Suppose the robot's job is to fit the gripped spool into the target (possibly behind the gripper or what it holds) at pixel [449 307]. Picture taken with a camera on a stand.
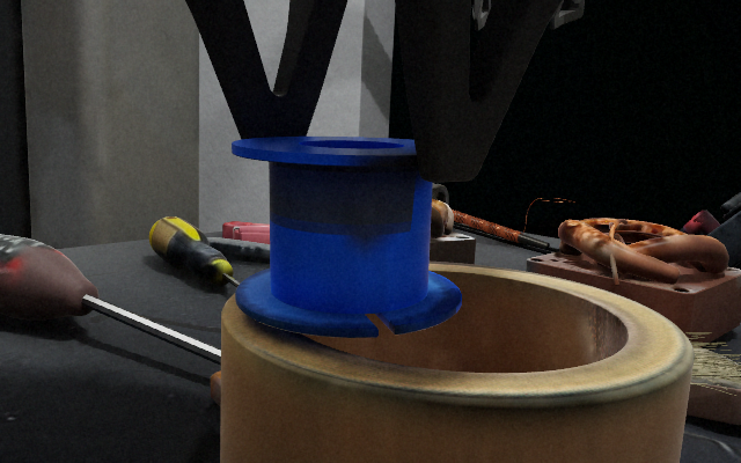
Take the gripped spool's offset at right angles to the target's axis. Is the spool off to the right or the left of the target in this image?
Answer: The left

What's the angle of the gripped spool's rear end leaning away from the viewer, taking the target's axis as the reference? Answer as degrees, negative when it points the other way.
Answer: -3

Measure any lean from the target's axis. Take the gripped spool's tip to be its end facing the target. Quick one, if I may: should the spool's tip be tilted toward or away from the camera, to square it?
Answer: Toward

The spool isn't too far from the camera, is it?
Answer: No, it isn't.

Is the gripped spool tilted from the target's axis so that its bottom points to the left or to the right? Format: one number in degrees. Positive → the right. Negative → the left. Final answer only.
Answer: 1

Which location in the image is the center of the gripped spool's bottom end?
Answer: [349, 295]

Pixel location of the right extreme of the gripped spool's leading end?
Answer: [462, 301]

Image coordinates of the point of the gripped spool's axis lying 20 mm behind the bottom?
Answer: [351, 208]

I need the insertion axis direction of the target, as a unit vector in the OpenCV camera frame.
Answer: [-0.05, 0.98, 0.17]

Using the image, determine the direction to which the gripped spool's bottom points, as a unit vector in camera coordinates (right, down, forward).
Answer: [-0.03, 0.98, 0.21]

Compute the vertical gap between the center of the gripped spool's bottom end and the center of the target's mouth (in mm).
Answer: 3.6

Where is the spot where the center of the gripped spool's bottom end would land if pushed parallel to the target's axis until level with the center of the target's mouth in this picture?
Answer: [348, 311]

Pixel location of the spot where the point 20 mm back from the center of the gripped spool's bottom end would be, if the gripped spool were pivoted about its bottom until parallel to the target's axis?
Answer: [353, 208]
